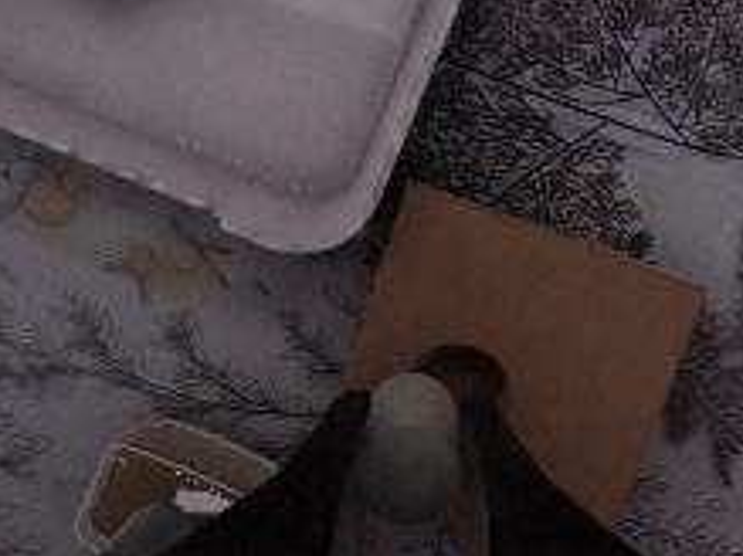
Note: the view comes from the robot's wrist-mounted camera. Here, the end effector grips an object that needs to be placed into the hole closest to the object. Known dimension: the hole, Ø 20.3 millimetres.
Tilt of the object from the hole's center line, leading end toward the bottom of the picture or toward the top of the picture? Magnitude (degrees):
0°
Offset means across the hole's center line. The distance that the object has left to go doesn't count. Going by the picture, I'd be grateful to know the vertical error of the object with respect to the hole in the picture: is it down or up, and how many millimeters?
Up, 2 mm
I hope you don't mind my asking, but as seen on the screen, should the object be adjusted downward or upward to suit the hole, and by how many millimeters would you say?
Downward, 2 mm
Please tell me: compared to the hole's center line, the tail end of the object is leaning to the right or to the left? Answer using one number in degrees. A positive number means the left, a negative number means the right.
1
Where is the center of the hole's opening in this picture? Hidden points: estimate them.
(456, 397)
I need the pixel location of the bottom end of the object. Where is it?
(411, 416)
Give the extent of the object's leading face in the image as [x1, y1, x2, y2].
[367, 372, 455, 459]
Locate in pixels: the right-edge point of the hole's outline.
(510, 397)
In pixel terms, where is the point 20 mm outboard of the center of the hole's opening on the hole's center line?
(461, 428)
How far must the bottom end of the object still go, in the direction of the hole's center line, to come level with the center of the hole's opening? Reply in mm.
20 mm
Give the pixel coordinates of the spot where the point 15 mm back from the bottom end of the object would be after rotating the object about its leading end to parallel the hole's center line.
(410, 444)
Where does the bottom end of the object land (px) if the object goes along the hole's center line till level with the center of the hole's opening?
(412, 386)
